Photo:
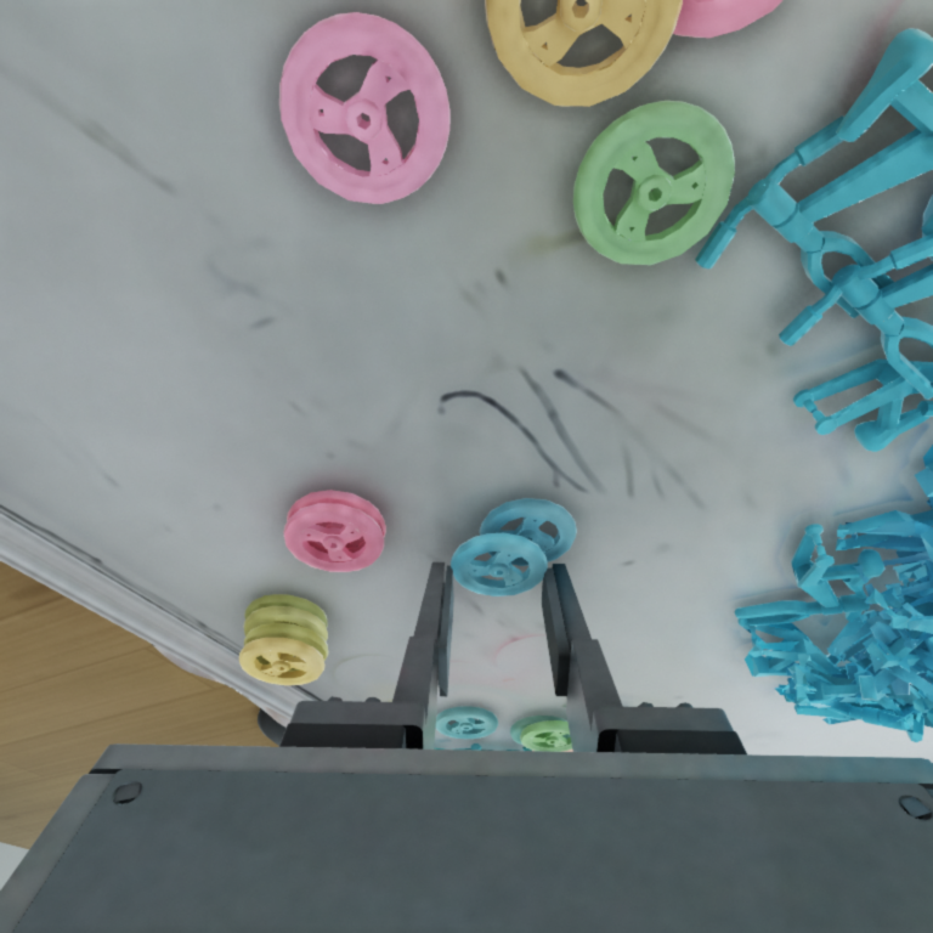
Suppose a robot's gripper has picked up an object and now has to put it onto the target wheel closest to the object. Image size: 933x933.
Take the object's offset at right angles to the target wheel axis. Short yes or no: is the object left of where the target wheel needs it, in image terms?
Yes
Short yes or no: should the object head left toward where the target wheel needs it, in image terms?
No
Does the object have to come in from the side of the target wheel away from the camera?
Yes
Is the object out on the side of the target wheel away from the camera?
Yes
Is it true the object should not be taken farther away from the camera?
Yes
